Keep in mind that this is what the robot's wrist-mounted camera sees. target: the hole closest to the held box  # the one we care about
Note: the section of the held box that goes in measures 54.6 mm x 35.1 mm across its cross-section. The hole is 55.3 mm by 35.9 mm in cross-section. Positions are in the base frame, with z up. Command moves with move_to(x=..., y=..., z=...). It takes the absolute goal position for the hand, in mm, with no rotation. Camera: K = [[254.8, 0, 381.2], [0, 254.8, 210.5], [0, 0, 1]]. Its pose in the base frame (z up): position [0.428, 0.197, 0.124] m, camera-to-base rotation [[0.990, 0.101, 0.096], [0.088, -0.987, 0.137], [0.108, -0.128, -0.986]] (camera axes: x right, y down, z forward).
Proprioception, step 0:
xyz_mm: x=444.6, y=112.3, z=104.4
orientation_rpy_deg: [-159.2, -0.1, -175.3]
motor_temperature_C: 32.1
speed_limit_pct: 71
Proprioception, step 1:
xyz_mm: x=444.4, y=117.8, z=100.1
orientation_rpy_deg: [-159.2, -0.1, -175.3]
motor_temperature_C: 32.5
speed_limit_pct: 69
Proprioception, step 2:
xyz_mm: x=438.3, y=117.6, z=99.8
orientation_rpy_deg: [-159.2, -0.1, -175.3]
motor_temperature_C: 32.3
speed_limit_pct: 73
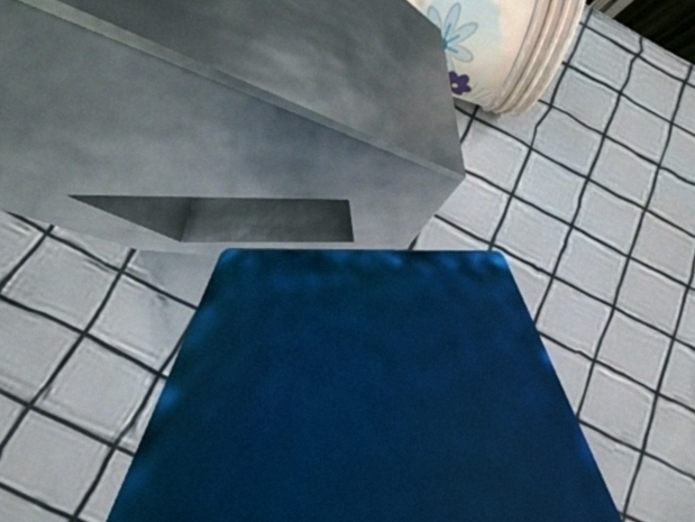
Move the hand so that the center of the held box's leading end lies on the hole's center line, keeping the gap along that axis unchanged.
move_to(x=407.5, y=113.8, z=95.8)
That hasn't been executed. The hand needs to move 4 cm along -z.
move_to(x=438.3, y=117.6, z=59.8)
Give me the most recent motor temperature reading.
32.3 C
